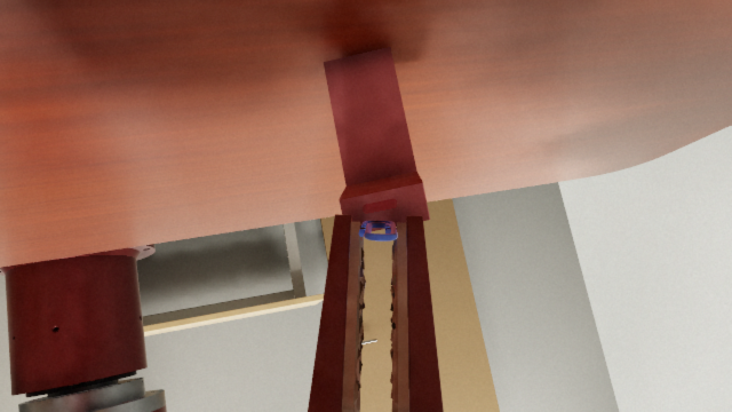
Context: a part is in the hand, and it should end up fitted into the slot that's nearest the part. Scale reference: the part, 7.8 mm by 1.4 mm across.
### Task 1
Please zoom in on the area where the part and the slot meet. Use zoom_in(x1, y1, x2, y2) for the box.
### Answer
zoom_in(310, 170, 430, 290)
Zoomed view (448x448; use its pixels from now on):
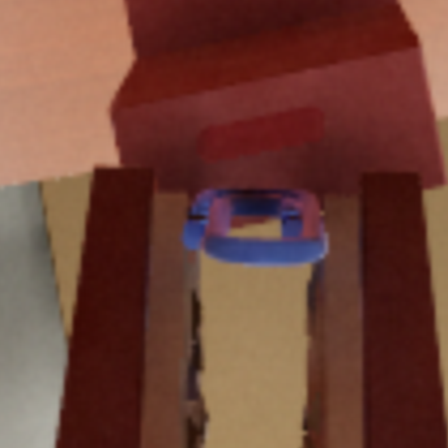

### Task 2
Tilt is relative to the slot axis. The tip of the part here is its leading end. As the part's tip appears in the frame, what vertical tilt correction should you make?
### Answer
Tip tilted up

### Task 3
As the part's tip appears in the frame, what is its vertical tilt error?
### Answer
Tip tilted down

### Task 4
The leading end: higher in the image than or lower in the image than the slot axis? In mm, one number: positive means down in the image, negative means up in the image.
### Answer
3.5

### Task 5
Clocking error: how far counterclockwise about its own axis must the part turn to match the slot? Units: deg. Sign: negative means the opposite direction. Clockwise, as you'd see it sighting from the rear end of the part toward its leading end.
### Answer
13

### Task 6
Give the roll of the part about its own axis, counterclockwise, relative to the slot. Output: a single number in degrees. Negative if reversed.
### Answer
-13

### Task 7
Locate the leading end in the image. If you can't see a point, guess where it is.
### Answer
(257, 196)

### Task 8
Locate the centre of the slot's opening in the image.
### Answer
(260, 134)

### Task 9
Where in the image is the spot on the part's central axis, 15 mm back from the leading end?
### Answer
(255, 222)

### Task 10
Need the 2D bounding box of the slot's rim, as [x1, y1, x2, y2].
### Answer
[195, 106, 325, 162]

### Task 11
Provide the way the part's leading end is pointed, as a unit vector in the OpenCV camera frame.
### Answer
[0.03, -0.07, 1.00]

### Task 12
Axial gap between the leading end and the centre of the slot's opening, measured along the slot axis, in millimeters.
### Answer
Hard to tell from nearly end-on: about 1 to 15 mm. A side view would settle it.

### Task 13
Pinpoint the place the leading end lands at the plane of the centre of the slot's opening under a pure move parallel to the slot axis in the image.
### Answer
(258, 186)

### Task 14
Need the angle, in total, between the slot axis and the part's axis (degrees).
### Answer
6
